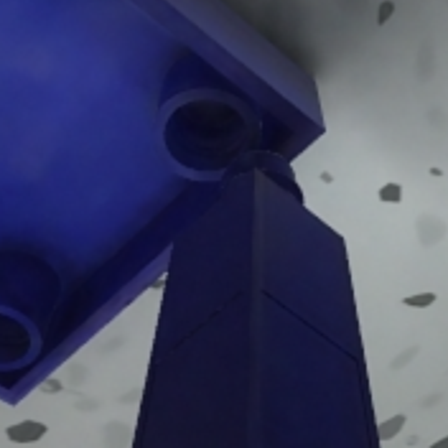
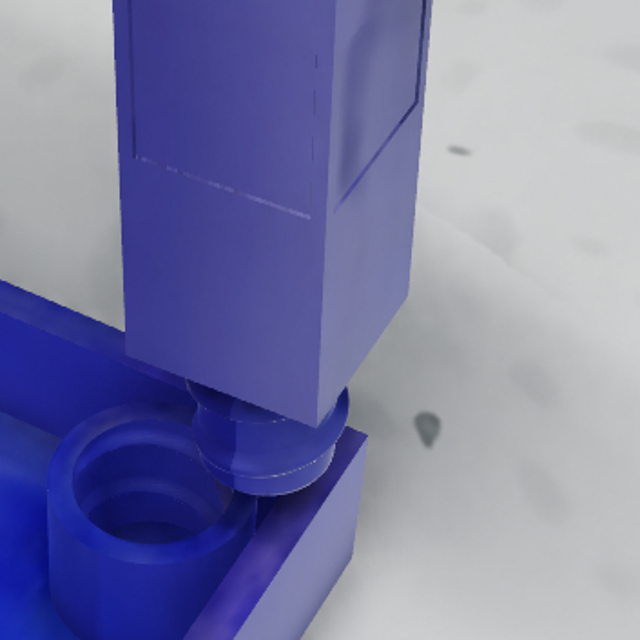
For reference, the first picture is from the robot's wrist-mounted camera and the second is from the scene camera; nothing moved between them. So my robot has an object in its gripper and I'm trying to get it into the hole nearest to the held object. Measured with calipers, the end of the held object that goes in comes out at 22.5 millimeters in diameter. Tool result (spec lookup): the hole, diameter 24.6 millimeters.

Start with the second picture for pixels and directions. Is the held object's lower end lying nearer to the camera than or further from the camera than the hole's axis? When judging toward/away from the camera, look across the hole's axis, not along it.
Nearer

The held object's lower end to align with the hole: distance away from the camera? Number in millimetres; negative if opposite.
2.1

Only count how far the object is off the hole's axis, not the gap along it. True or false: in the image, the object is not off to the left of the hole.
True

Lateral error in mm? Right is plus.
16.9 mm

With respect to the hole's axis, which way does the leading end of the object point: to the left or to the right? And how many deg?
2° right

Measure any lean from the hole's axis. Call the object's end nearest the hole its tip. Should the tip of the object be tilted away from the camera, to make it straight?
Yes

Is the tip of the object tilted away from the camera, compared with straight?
No
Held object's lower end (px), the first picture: (259, 179)
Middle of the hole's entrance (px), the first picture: (206, 136)
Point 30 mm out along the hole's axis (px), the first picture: (199, 202)
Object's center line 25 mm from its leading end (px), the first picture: (258, 238)
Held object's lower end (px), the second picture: (266, 446)
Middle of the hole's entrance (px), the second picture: (153, 480)
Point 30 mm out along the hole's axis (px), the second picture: (156, 347)
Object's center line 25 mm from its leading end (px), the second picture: (268, 327)
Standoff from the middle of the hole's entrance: 11.8 mm
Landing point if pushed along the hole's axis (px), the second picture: (261, 496)
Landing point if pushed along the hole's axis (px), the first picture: (258, 155)

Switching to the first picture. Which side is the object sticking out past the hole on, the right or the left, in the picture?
right

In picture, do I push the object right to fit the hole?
No
